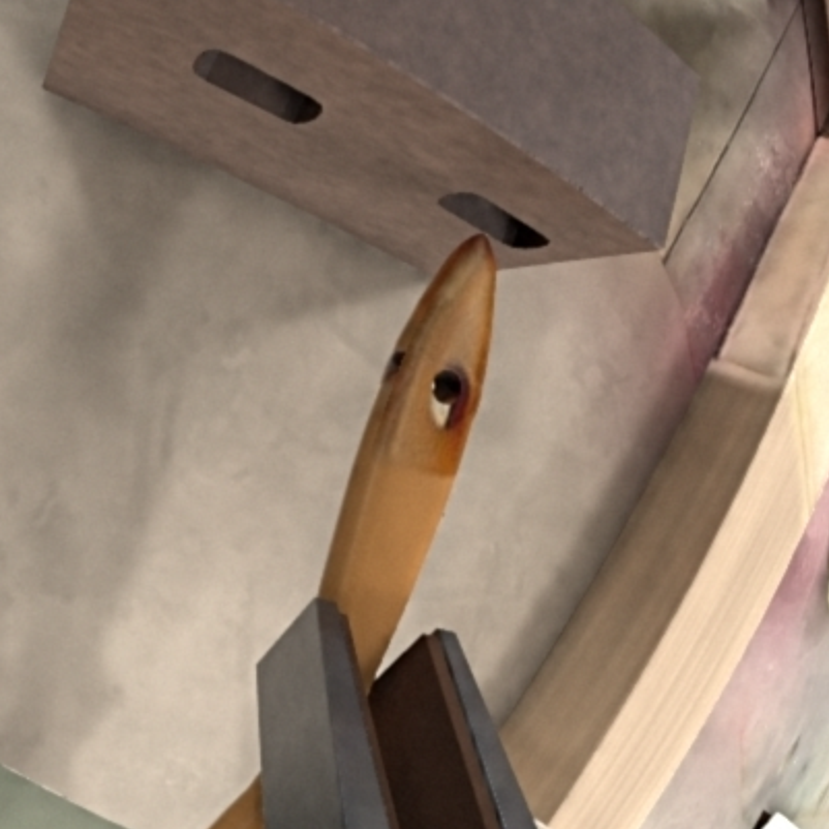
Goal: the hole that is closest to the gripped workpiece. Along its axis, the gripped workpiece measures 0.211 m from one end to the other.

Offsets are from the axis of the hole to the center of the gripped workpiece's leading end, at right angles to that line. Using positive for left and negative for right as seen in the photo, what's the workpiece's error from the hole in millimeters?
+1.7 mm
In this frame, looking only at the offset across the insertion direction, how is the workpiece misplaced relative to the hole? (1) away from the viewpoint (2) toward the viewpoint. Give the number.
2
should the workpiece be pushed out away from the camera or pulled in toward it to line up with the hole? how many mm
pushed out away from the camera, 6.9 mm
